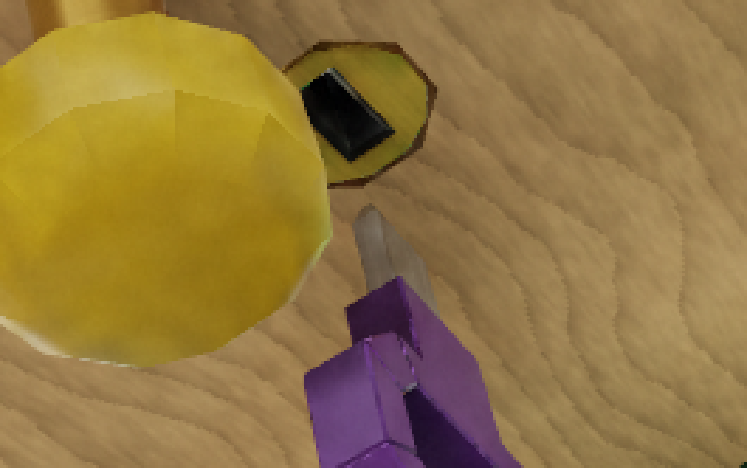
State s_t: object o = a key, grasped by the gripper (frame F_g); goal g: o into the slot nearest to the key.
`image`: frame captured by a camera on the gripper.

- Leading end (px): (385, 228)
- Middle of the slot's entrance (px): (340, 116)
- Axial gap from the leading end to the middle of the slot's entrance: 17.1 mm
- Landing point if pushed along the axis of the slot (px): (343, 114)

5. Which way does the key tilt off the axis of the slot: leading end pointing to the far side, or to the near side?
Far side

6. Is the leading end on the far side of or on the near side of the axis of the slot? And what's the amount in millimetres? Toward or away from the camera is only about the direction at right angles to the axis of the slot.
0.2 mm to the near side

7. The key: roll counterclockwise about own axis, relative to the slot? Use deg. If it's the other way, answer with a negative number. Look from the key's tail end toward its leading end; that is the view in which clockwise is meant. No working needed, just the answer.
0

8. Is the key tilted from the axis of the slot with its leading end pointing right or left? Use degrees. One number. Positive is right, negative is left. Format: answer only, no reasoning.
4

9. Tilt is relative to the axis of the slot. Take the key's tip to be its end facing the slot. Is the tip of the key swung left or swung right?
It's swung right.
